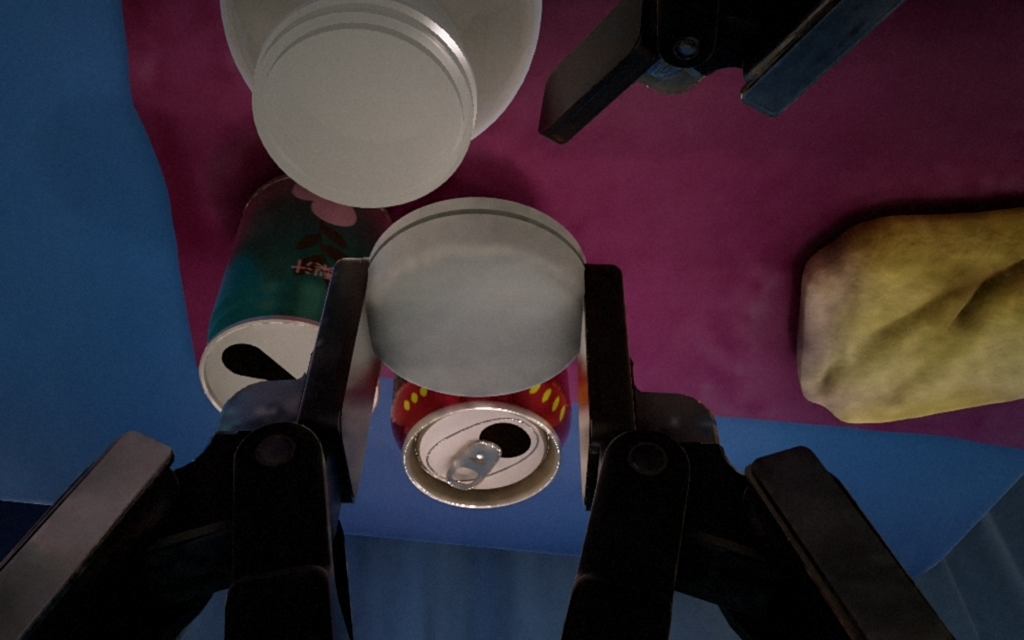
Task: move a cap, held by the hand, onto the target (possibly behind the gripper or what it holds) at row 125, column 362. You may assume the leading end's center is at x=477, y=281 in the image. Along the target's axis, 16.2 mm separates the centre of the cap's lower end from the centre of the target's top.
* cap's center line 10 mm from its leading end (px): x=477, y=323
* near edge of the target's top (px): x=364, y=28
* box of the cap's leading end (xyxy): [366, 196, 587, 352]
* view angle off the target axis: 31°
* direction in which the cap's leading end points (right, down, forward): [-0.02, -0.74, 0.67]
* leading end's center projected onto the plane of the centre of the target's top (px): x=477, y=227

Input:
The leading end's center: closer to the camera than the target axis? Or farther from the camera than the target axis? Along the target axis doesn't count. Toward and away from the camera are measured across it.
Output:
farther

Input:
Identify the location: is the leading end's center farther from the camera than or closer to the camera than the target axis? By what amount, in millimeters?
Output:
19.8 mm farther

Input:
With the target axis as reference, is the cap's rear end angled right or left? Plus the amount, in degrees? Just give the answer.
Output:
0°

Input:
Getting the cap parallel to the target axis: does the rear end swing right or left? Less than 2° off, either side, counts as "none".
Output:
none

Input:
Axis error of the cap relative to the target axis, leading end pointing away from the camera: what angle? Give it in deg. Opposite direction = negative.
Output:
-6

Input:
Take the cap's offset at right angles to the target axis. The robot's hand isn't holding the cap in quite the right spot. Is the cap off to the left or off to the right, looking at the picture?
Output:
It's off to the right.

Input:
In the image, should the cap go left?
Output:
Yes
